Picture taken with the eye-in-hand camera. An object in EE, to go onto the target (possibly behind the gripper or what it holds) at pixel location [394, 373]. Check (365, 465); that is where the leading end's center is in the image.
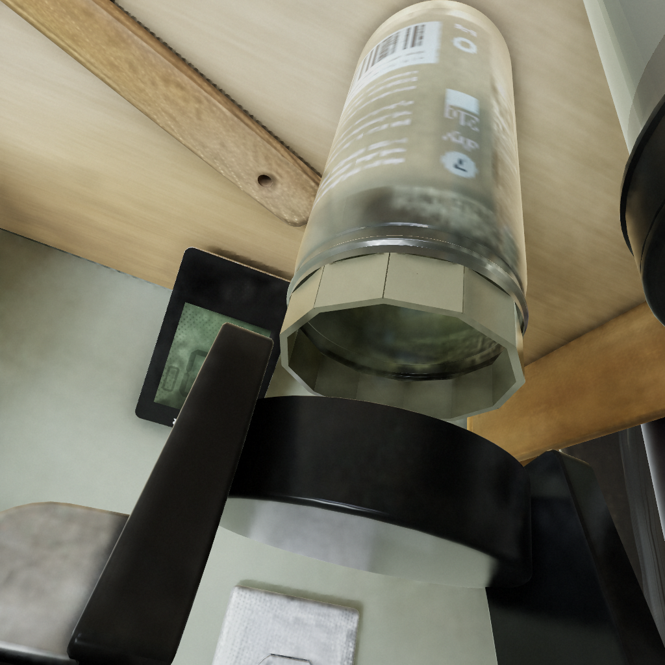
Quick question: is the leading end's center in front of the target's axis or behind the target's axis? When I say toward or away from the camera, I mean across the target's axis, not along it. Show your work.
Leading end at (365, 465), target at (394, 373)
Gap along the axis ≈ 17.4 mm
Pushed straight on, it lands at (378, 375)
Its miss has a component of 4.2 px away from the viewer
Scale that way ≈ 2.51 px/mm
Offset = 4.2 / 2.51 = 1.7 mm
Final answer: Behind

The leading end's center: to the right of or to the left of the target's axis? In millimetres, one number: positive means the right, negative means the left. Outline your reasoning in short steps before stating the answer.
Leading end at (365, 465), target at (394, 373)
Gap along the axis ≈ 17.4 mm
Pushed straight on, it lands at (378, 375)
Its miss has a component of 15.8 px to the left
Scale that way ≈ 5.35 px/mm
Offset = 15.8 / 5.35 = 3.0 mm
Final answer: -3.0

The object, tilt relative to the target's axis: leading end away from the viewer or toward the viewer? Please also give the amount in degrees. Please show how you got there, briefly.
If it were straight, the object would be seen about 74° from end-on
It's seen about 72° from end-on
Its back end leans 74 - 72 = 2° toward the viewer, so its leading end points away from the viewer
Final answer: Away, 2 degrees

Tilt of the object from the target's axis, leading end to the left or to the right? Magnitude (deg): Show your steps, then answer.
Leading end at (365, 465)
10 mm back along its center line: (354, 527)
If it were straight, that would be at (356, 528)
The difference has a component of 1.5 px to the left
At about 6.42 px/mm, that's 1.5 / 6.42 = 0.2 mm
Its back end leans asin(0.2 / 10) = 1° that way, so its leading end points to the right
Final answer: Right, 1 degree

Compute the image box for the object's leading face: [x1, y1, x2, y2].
[219, 392, 530, 511]

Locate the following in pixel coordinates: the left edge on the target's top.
(278, 356)

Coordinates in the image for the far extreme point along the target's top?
(386, 419)

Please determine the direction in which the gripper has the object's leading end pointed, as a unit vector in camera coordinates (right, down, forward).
[0.21, -0.81, 0.55]

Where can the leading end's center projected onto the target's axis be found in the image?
(383, 465)
